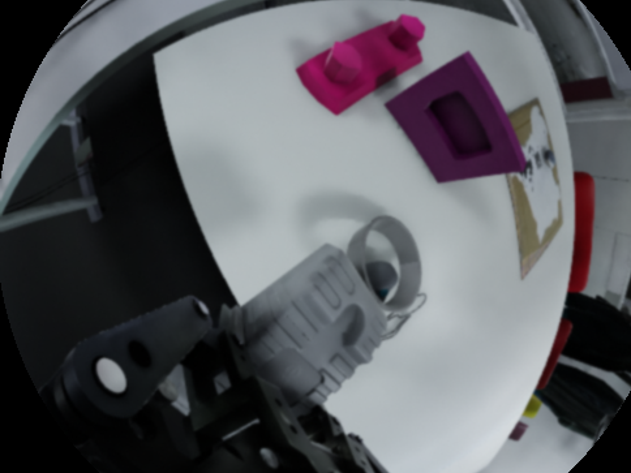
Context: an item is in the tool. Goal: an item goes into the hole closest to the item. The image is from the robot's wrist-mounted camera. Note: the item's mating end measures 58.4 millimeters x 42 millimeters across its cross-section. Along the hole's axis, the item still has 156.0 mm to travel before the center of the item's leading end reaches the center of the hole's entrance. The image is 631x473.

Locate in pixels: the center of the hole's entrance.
(458,127)

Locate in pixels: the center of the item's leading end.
(360,282)

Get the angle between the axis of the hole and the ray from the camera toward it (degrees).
36

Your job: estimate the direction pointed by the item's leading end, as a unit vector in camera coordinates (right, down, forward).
[0.77, -0.58, 0.26]

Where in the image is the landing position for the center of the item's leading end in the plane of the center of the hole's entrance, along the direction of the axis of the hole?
(469,144)

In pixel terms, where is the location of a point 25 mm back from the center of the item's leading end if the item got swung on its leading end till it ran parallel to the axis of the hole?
(331,313)

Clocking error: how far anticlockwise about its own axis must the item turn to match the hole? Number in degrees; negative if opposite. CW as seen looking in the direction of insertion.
-1

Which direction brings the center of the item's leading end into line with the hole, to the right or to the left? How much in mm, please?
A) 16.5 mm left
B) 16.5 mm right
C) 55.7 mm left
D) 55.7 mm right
A

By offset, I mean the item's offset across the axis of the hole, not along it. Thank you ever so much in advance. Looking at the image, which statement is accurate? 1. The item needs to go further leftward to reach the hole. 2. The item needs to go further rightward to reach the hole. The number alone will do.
1

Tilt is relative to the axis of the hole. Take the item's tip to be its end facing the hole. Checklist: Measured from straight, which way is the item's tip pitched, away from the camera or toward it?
The tip is pitched 2° away from the camera.

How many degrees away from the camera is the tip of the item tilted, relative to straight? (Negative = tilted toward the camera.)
2°

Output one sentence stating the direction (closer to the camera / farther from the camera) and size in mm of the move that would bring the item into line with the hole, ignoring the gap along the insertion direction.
Move it 7.5 mm closer to the camera.

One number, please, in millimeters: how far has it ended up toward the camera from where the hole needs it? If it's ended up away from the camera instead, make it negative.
-7.5 mm

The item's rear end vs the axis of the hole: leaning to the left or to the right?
Left

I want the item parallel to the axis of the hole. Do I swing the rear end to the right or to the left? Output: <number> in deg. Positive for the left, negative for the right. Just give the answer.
-8
